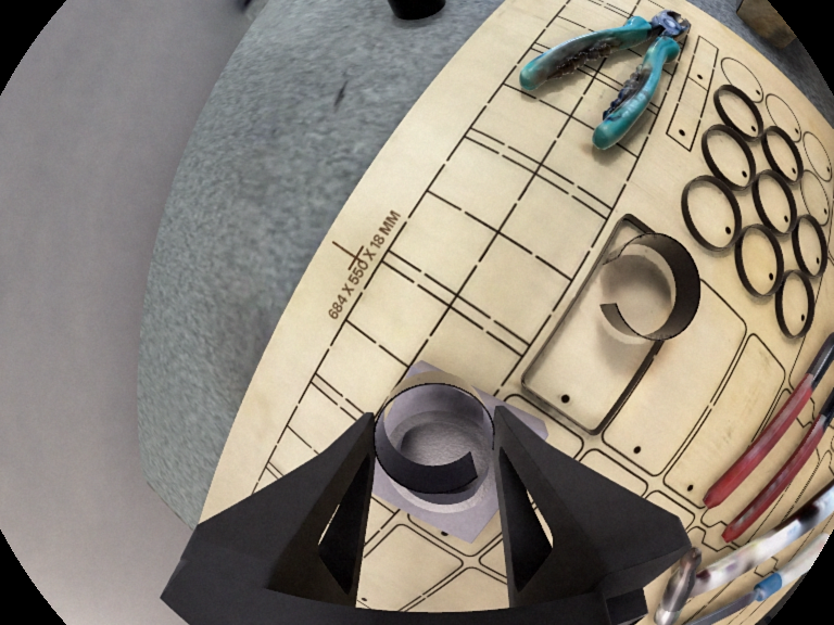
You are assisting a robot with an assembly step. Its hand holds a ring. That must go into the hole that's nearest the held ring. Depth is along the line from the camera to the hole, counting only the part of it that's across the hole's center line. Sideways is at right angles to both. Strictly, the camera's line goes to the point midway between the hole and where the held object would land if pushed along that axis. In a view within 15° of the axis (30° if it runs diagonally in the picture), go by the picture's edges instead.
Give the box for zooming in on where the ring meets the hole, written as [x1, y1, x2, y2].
[240, 300, 560, 620]
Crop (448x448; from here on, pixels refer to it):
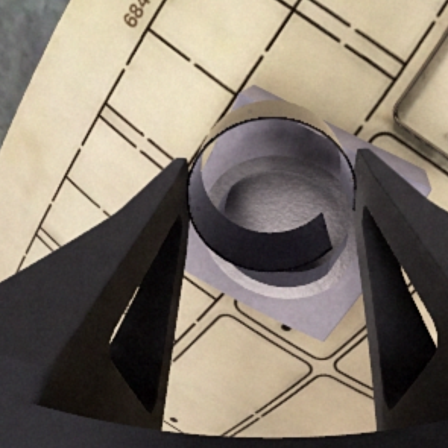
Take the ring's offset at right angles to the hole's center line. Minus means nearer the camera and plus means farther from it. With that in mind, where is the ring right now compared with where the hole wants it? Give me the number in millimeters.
-25 mm
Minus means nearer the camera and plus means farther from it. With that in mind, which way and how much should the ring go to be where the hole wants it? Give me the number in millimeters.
+25 mm
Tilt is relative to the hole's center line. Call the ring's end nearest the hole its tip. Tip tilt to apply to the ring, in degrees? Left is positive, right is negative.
-11°
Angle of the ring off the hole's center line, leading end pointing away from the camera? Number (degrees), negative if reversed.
+6
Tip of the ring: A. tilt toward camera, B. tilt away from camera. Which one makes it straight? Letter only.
A
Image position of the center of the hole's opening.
(279, 232)
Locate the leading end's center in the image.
(271, 170)
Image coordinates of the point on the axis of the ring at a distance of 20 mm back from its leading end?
(271, 195)
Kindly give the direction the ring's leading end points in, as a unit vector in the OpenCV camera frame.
[0.05, 0.01, 1.00]
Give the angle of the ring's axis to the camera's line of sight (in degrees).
19°
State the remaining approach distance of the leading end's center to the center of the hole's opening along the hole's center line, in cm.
1.3 cm
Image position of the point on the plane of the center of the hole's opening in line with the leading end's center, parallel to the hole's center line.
(279, 157)
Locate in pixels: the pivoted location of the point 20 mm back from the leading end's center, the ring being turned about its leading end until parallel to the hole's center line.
(254, 194)
